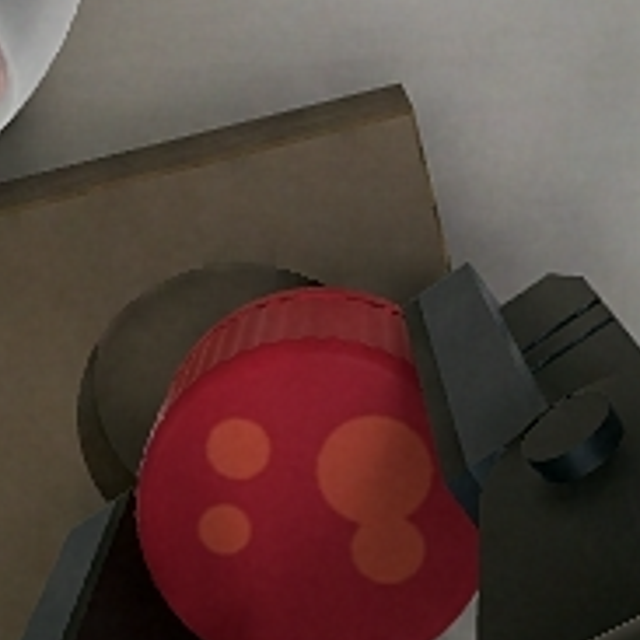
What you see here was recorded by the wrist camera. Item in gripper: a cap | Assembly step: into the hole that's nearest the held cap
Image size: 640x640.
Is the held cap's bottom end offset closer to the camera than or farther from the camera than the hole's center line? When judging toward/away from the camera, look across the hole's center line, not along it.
Closer

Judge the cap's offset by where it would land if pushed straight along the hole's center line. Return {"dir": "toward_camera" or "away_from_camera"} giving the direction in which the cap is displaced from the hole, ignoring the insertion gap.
{"dir": "toward_camera"}

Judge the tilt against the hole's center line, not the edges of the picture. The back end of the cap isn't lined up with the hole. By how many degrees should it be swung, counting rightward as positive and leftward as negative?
+3°

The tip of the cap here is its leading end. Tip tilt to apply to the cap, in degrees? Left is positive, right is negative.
+3°
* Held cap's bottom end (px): (323, 442)
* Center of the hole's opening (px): (241, 420)
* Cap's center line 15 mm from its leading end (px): (314, 516)
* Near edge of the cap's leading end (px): (335, 286)
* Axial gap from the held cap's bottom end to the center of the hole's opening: 9.6 mm
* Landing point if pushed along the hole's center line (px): (322, 400)
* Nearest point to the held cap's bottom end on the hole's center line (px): (235, 464)
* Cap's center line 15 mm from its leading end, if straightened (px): (324, 526)
